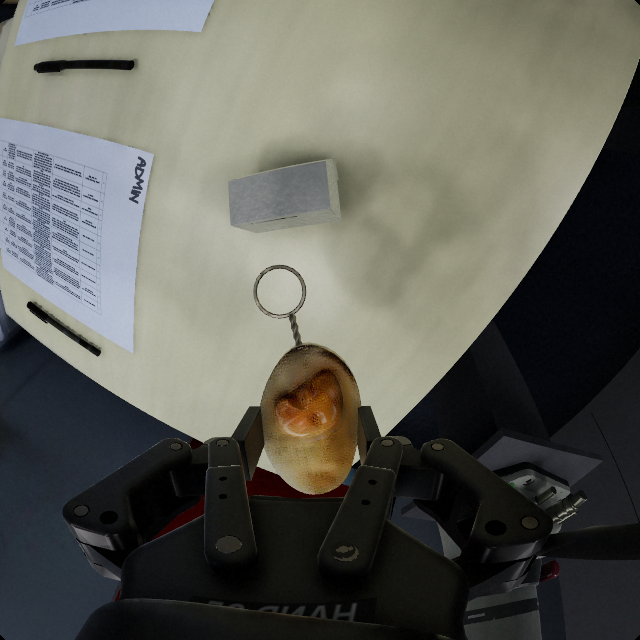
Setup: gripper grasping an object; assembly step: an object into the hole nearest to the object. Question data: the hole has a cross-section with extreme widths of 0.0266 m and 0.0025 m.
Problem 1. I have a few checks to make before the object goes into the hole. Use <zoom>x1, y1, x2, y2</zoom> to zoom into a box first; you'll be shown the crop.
<zoom>110, 140, 410, 440</zoom>
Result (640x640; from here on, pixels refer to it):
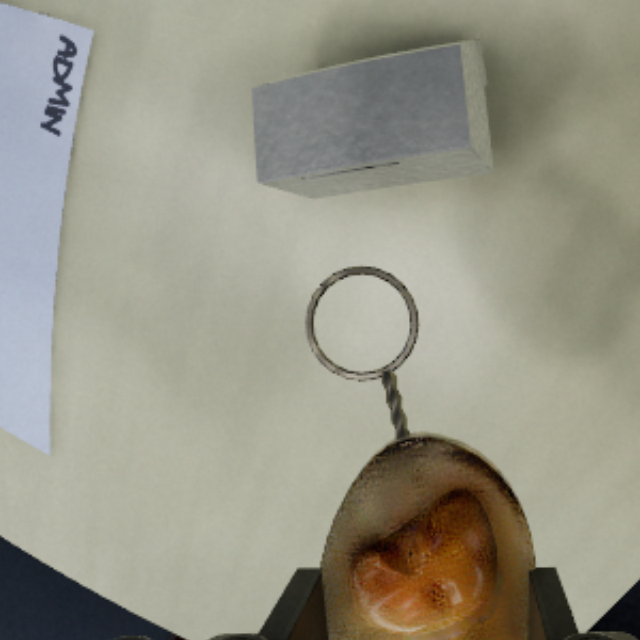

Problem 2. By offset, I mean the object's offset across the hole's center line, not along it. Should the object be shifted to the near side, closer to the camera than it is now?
No

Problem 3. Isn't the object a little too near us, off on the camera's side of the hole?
Yes

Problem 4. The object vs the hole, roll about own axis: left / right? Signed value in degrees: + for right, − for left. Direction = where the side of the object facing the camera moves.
11

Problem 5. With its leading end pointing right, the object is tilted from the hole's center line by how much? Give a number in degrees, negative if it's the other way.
1

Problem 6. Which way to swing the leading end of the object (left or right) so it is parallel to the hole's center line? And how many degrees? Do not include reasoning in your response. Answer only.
Left, 1 deg
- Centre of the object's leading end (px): (356, 266)
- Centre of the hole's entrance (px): (348, 170)
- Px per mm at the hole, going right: 4.0
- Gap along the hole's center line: 25.1 mm
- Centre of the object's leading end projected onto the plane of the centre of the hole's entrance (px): (346, 157)
